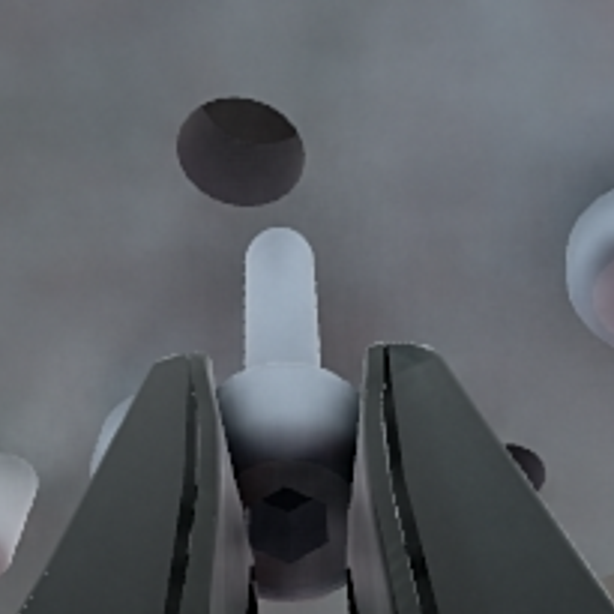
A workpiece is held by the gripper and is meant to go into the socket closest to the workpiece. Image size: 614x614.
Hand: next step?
Swing the workpiece's back end 7 degrees left and 11 degrees away from the camera, pivoting on its leading end. Shift the workpiece 0.47 cm left and 0.19 cm towards the camera. Then guide it straight in.
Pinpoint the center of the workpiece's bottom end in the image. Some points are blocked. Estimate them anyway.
(279, 254)
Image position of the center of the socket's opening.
(240, 152)
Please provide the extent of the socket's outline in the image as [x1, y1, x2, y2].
[177, 98, 305, 207]
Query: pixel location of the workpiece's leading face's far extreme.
(272, 284)
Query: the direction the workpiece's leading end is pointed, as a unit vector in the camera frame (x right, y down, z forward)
[-0.01, -0.32, 0.95]
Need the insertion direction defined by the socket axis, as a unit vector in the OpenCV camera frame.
[0.15, -0.46, 0.88]
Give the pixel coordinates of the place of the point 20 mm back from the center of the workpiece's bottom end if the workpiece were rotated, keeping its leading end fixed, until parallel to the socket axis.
(234, 447)
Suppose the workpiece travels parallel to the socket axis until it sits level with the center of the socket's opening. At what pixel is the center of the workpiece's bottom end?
(294, 188)
